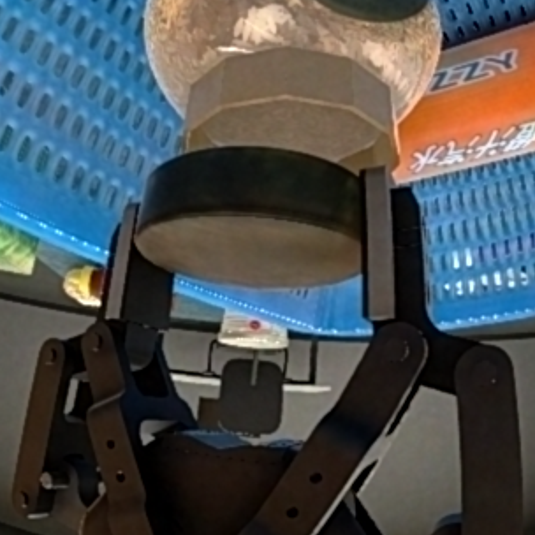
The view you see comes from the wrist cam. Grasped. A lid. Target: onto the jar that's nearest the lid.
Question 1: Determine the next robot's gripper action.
Move the lid 7.5 mm right and 14.7 mm toward the camera. Then slide it straight on.
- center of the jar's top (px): (288, 162)
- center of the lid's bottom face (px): (258, 203)
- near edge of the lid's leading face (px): (258, 143)
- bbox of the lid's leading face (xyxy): [145, 142, 374, 242]
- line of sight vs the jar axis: 61°
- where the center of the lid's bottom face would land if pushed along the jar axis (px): (260, 184)
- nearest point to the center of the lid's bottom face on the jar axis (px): (287, 182)
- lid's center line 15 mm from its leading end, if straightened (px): (254, 253)
